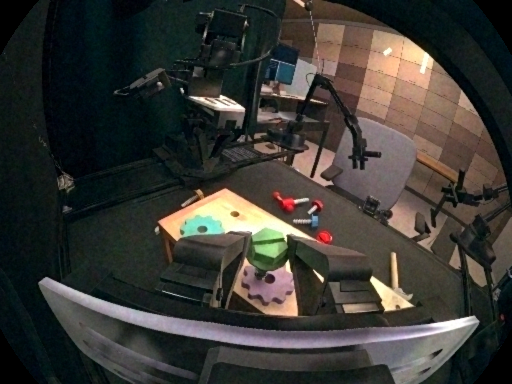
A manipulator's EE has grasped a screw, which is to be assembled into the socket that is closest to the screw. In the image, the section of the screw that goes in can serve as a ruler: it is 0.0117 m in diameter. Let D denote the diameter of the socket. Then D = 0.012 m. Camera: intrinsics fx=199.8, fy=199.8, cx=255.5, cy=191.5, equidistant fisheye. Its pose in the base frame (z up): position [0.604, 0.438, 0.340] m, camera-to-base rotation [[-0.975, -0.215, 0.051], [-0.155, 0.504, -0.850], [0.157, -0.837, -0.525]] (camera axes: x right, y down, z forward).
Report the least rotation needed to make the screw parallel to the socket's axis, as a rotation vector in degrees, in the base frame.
[10, -2, 0]

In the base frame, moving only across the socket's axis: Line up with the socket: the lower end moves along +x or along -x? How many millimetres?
9.9 mm -x

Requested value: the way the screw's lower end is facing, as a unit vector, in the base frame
[-0.03, -0.17, -0.99]

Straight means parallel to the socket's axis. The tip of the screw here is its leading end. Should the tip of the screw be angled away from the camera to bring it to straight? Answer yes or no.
no

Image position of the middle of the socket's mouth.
(269, 278)

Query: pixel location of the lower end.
(259, 275)

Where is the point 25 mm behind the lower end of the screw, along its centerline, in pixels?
(263, 263)

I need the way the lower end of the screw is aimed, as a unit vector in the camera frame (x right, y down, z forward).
[-0.10, 0.75, 0.66]

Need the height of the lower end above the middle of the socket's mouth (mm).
3.6

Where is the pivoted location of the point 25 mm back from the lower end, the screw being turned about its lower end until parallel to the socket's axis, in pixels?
(264, 259)

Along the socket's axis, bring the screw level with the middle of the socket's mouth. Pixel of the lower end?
(258, 277)
